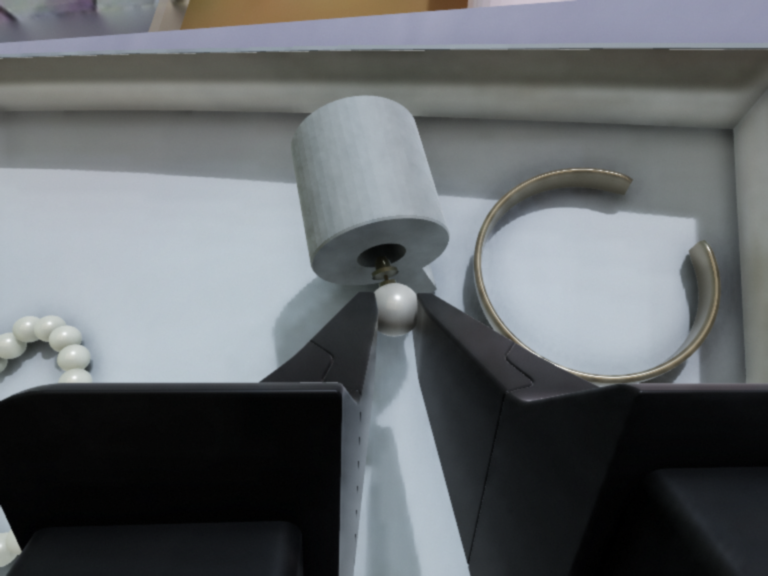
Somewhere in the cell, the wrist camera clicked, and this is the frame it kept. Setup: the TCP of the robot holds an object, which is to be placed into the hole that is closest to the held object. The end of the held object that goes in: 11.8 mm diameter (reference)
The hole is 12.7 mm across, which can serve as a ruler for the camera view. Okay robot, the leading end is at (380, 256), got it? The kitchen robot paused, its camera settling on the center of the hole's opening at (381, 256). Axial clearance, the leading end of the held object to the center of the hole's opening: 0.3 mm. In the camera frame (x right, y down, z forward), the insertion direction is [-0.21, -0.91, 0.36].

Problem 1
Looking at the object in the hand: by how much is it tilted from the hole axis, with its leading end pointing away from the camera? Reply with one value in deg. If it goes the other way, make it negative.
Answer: -6.6
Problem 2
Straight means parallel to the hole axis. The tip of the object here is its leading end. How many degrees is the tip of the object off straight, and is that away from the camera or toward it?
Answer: 6.6°, toward the camera
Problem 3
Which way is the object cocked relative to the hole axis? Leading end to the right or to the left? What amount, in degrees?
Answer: Left, 1.2 degrees
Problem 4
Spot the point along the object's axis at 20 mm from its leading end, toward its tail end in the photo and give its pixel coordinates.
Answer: (400, 333)
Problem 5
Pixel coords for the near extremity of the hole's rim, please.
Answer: (379, 244)
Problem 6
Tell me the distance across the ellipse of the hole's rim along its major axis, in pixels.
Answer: 50 px
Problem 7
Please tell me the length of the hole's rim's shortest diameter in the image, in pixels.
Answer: 21 px
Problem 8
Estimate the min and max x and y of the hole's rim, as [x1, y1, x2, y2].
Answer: [357, 243, 405, 267]
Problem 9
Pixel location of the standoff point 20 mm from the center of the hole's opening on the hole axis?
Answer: (399, 330)
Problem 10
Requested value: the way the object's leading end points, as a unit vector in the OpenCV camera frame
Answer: [-0.24, -0.94, 0.25]
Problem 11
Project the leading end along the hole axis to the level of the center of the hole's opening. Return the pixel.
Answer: (380, 255)
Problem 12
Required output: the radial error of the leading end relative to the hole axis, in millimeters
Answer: 0.6 mm
